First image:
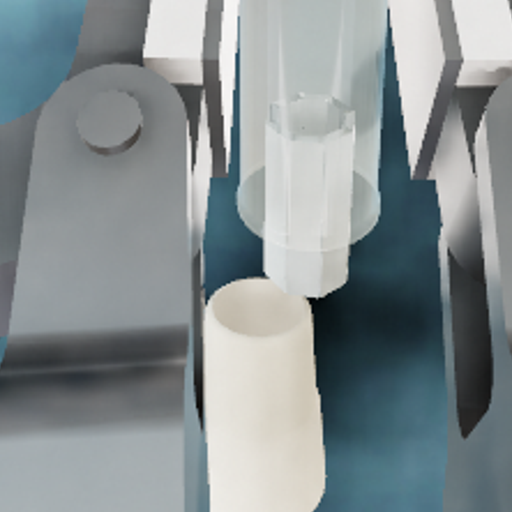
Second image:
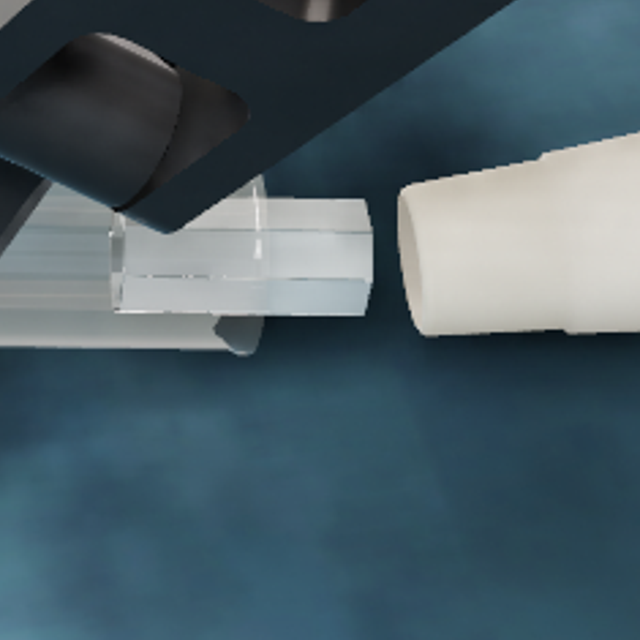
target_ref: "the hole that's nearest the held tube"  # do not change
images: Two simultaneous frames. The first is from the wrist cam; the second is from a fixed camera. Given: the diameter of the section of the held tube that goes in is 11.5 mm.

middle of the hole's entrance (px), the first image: (258, 306)
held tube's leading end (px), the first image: (306, 265)
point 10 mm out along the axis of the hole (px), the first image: (259, 239)
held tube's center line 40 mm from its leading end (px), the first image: (313, 10)
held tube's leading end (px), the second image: (359, 258)
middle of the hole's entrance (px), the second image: (410, 261)
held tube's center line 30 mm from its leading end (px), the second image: (61, 253)
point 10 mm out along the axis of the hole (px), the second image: (307, 274)
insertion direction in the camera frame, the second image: [0.99, -0.13, -0.02]
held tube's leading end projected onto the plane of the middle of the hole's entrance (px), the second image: (398, 253)
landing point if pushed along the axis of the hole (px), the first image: (306, 291)

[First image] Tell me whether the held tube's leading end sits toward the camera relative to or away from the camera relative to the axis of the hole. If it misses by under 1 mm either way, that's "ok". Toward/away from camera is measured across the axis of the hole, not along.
away

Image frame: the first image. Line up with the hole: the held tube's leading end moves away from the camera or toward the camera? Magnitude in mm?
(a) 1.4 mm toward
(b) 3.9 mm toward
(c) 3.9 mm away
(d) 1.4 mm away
b

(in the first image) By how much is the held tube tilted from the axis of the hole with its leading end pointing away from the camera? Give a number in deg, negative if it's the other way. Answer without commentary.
10

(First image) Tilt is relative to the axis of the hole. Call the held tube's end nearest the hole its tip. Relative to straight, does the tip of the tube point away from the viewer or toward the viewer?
away

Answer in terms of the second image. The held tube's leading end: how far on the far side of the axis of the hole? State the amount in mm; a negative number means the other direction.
7.7

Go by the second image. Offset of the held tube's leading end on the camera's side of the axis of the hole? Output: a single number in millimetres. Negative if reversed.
-7.7

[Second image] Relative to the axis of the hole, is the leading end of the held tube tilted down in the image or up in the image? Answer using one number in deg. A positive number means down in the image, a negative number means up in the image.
8
